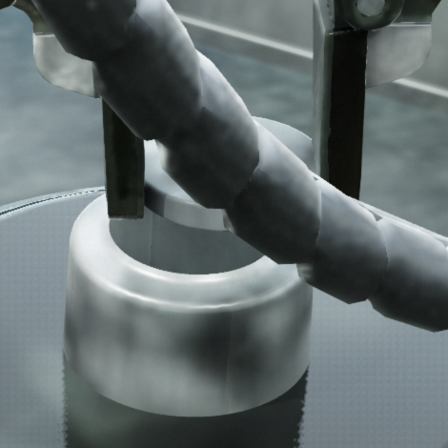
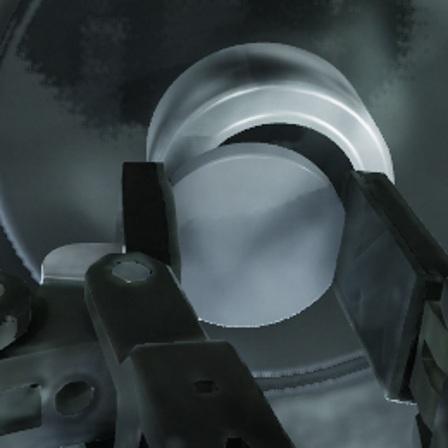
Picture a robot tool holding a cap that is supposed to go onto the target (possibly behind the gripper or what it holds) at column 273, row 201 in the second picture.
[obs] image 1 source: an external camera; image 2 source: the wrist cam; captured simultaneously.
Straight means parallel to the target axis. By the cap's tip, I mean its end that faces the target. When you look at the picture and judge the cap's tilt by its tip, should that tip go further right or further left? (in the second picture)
The tip should go further right.

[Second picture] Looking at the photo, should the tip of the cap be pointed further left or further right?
It should be pointed further right.

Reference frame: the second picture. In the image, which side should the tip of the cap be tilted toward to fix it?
Right

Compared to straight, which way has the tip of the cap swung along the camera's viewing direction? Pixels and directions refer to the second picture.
Toward the camera

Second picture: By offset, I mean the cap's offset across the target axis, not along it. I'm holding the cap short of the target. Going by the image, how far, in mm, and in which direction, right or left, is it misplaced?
6.6 mm, left
